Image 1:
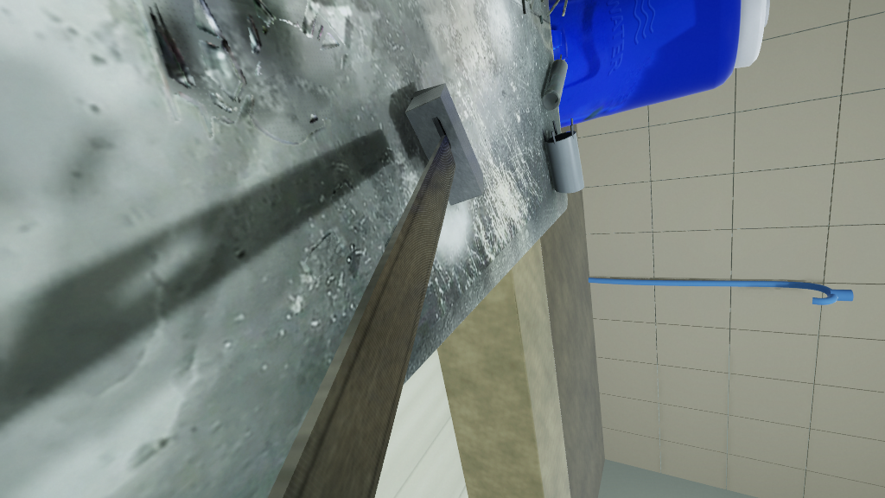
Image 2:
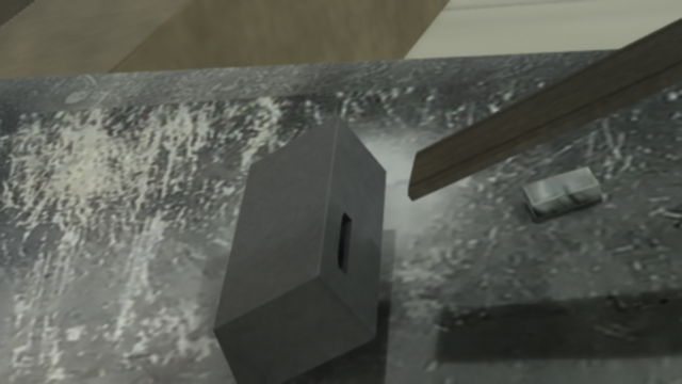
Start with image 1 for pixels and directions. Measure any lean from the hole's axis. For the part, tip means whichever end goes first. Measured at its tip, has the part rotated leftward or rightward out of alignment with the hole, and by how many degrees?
Rightward, 2°

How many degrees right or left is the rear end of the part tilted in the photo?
2° left.

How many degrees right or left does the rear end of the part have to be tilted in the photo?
2° right.

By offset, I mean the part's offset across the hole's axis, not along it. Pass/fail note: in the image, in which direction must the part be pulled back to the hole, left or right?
Left

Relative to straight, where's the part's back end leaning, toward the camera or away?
It's leaning toward the camera.

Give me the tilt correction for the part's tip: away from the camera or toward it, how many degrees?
Toward the camera, 2°

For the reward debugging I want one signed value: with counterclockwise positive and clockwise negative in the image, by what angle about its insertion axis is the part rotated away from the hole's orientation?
-6°
